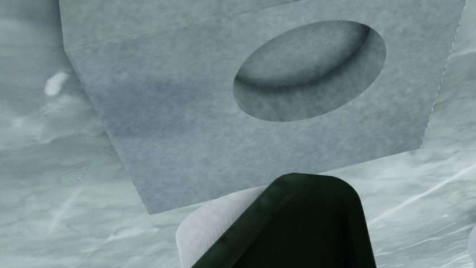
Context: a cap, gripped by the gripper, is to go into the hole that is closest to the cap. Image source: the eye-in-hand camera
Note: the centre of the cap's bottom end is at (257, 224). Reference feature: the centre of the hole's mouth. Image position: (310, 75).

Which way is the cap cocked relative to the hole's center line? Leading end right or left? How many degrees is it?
2.4° right

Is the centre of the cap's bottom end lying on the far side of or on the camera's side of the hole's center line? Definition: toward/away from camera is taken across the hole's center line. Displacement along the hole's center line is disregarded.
far side

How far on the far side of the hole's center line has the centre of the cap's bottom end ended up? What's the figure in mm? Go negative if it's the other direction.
2.6

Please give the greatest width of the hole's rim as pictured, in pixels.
160

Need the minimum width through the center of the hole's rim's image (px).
91

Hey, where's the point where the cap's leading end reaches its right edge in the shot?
(337, 203)

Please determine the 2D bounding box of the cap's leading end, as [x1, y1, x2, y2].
[175, 183, 338, 257]

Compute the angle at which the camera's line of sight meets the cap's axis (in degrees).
66.6

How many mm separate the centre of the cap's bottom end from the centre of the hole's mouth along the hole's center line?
25.8 mm

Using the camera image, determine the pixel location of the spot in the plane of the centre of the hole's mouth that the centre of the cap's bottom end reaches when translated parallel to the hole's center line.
(227, 109)

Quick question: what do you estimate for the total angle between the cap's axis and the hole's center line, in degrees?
2.5
